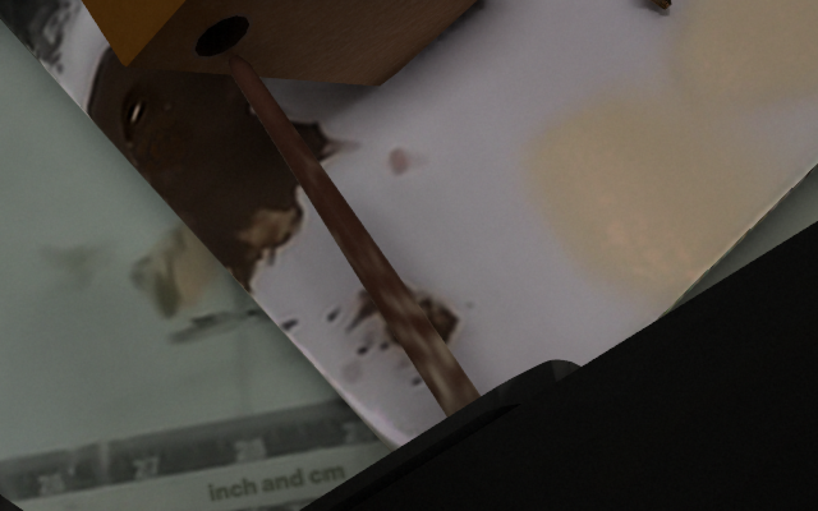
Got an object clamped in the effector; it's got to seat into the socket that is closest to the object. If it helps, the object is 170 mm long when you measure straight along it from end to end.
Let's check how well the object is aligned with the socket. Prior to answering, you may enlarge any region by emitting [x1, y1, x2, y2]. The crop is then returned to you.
[130, 0, 420, 290]
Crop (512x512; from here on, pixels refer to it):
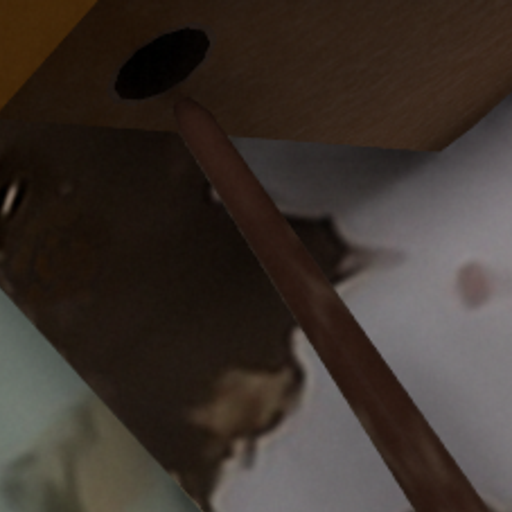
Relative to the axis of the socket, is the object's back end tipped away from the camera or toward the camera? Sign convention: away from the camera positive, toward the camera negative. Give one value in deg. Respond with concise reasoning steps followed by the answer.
If it were straight, the object would be seen about 65° from end-on
It's seen about 70° from end-on
Its back end leans 70 - 65 = 5° away from the camera, so its leading end points toward the camera
=> 5
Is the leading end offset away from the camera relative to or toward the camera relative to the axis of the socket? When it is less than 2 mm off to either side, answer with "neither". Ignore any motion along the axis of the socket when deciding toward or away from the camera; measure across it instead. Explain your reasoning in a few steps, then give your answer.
Leading end at (181, 102), socket at (162, 64)
Gap along the axis ≈ 0.8 mm
Pushed straight in, it lands at (176, 95)
Its miss has a component of 33.2 px away from the camera
Scale that way ≈ 5.62 px/mm
Offset = 33.2 / 5.62 = 5.9 mm
=> Away
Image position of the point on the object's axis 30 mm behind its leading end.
(381, 404)
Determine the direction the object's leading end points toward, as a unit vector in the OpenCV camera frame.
[-0.55, -0.83, 0.07]
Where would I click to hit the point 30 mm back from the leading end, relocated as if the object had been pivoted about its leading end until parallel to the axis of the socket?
(379, 400)
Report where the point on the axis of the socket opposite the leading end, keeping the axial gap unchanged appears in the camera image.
(167, 72)
